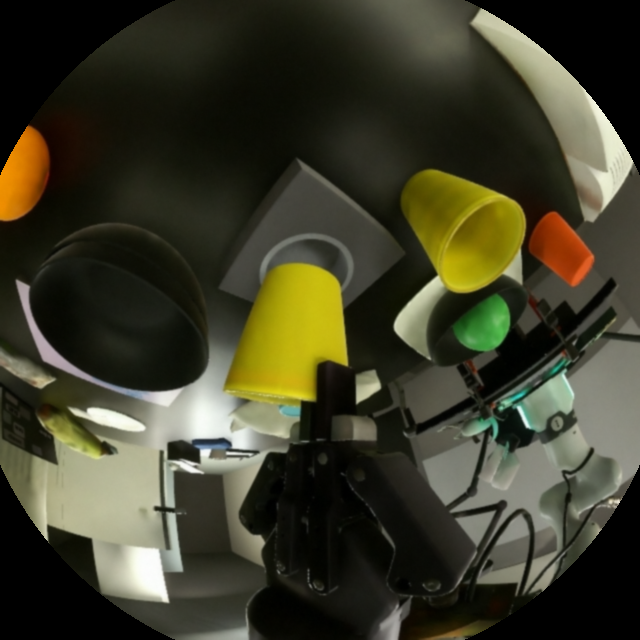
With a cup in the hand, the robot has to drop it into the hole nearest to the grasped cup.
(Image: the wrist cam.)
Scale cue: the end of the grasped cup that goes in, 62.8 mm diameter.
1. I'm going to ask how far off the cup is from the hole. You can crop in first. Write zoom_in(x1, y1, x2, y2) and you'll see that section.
zoom_in(160, 160, 440, 440)
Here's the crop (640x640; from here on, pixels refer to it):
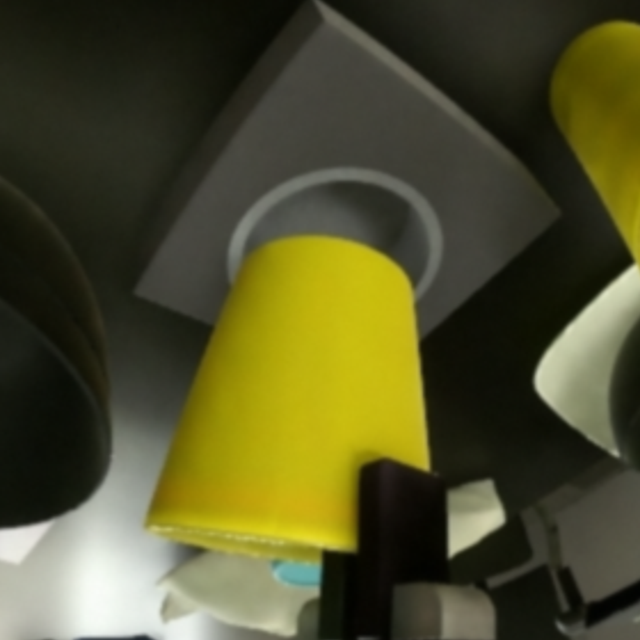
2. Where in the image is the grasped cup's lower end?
(325, 285)
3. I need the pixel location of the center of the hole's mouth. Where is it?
(337, 263)
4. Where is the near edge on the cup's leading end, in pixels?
(305, 232)
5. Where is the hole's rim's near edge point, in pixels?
(321, 183)
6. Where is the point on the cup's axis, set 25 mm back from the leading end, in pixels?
(314, 357)
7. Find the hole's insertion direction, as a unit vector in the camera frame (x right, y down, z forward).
[-0.18, -0.75, 0.63]
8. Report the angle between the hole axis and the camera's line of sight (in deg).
40°
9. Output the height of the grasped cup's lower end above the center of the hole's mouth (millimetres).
11 mm
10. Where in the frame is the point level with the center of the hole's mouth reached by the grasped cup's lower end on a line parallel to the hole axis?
(321, 263)
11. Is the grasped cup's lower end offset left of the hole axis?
Yes
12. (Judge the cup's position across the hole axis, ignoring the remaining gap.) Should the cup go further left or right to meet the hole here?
right
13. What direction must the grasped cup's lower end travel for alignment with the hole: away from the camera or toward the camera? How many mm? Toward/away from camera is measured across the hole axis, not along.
Away, 1 mm
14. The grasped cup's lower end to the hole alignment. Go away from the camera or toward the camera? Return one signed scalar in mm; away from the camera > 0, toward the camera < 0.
1
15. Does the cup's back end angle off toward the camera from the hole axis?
No
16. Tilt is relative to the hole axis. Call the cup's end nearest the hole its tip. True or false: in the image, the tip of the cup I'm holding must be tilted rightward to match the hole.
False
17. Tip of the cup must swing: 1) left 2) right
1
